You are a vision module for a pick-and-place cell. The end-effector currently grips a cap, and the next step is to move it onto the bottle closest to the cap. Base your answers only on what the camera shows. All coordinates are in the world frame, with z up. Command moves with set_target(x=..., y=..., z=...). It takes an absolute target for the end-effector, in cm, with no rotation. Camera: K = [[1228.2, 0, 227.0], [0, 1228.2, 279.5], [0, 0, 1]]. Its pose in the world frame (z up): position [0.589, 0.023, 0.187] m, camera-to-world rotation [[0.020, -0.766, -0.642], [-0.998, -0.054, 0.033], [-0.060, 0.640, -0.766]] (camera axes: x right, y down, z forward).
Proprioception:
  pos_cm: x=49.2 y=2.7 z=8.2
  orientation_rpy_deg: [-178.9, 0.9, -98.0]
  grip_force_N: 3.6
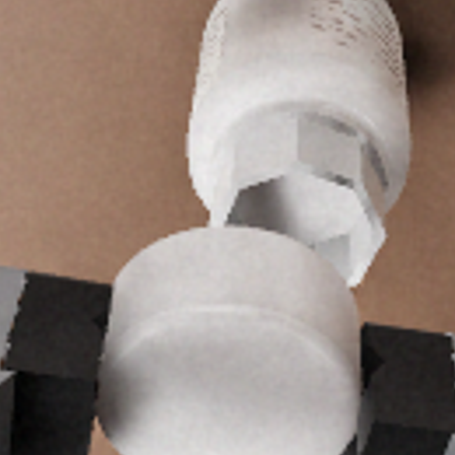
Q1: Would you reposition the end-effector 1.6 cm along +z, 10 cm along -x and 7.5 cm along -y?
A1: set_target(x=39.2, y=-4.8, z=9.8)

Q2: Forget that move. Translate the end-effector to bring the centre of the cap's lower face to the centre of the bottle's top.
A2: set_target(x=48.5, y=1.9, z=5.6)
